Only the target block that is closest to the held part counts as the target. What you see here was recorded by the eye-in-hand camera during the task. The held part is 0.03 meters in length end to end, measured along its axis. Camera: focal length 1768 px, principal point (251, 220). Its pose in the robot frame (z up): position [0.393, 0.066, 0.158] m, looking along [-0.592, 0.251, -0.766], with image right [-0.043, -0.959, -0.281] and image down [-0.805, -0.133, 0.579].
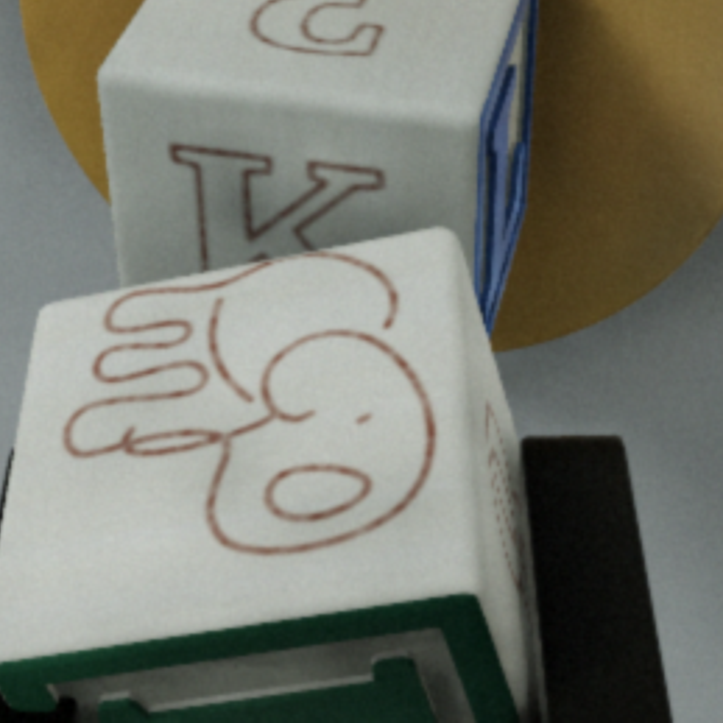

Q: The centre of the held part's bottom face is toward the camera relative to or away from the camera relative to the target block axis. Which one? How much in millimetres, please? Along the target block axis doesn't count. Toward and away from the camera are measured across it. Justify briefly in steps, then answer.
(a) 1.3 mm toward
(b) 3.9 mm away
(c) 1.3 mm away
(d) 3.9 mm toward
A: Leading end at (297, 401), target block at (286, 252)
Gap along the axis ≈ 13.7 mm
Pushed straight on, it lands at (342, 289)
Its miss has a component of 11.9 px away from the camera
Scale that way ≈ 9.49 px/mm
Offset = 11.9 / 9.49 = 1.3 mm
So: c
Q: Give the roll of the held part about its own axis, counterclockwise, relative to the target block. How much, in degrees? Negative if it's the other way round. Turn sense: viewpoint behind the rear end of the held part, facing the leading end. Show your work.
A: Across its leading end, its midline runs from (105, 435) to (499, 366)
Matched to the target block, that would run from (95, 404) to (502, 398)
So it's rolled about 13° counterclockwise
So: +13
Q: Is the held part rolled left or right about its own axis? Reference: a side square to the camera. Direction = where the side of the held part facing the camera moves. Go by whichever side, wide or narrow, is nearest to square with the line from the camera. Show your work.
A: Across its leading end, its midline runs from (105, 435) to (499, 366)
Square to the camera, that would run from (94, 397) to (502, 406)
So it's rolled about 16° left
So: left
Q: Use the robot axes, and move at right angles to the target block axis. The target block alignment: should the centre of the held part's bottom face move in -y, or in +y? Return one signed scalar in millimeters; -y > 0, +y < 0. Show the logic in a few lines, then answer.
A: Move right ≈ -5.3 mm, along [-0.33, -0.95, 0.00]
Move away from the camera ≈ -1.3 mm, along [-0.95, 0.33, 0.00]
y: -5.3 × -0.95 + -1.3 × 0.33 = 4.6 mm
So: -4.6
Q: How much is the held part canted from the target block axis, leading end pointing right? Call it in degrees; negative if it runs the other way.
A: -15
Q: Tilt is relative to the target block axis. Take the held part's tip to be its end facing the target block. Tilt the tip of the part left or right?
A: Right
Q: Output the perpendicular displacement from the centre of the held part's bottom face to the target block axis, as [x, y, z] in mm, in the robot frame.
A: [2.9, 4.6, 0.0]
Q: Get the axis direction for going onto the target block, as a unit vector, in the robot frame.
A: [0.00, 0.00, -1.00]
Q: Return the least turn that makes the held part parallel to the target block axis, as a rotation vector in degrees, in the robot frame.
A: [-14, 5, 0]
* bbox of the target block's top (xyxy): [89, 68, 482, 423]
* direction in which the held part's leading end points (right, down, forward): [0.03, -0.66, 0.75]
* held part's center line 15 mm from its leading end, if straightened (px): (239, 547)
